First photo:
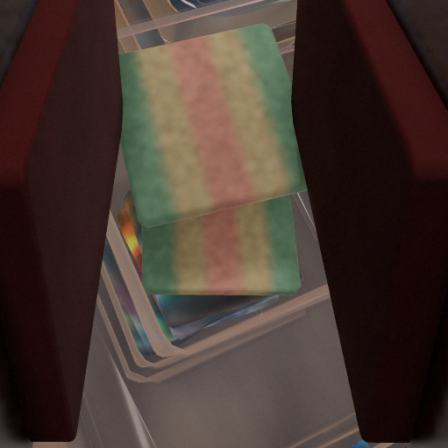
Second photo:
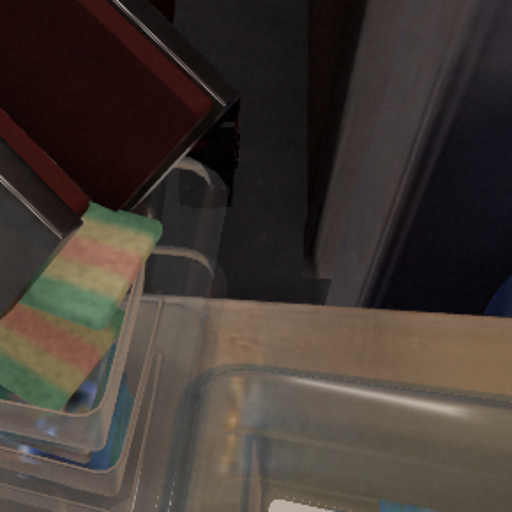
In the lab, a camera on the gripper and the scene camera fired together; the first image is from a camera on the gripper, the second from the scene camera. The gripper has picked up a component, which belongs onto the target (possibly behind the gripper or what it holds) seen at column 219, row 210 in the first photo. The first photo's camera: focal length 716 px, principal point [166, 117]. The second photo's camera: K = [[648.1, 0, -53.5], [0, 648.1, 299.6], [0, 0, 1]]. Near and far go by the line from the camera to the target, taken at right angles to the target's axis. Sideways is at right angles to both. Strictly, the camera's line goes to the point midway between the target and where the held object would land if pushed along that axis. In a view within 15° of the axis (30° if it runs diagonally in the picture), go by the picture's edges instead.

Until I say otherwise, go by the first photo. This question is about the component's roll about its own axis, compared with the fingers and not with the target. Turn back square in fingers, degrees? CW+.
+13.4°
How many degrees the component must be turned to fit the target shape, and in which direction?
11.0° clockwise
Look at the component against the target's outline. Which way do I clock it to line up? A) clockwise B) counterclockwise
A
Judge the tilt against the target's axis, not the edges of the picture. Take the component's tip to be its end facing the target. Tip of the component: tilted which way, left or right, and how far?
10.9° to the right
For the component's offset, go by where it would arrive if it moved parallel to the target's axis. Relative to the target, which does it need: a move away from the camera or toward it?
toward
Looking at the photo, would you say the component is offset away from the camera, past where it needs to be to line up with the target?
Yes
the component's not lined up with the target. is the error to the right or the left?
to the left
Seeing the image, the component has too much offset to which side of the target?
The left
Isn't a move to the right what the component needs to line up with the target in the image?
Yes
